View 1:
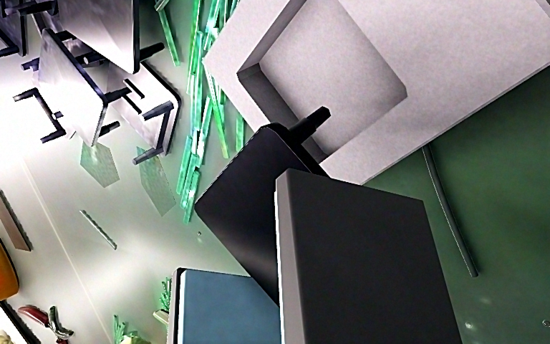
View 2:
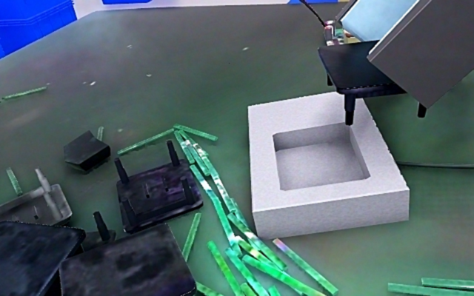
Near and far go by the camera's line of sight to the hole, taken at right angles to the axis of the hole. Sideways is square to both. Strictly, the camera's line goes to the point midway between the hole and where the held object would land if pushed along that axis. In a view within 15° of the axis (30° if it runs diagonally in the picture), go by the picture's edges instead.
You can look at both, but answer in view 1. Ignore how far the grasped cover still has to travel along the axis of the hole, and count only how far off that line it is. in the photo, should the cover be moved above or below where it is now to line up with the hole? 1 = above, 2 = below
1

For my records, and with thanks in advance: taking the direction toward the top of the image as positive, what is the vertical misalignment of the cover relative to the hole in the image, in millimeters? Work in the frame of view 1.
-25.8 mm

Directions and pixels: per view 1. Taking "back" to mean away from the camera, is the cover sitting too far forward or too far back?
too far forward

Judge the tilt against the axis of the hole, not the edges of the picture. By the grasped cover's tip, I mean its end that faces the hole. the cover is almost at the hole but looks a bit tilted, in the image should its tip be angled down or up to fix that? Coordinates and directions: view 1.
its tip should be angled down.

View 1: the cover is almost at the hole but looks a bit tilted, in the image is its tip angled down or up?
its tip is angled up.
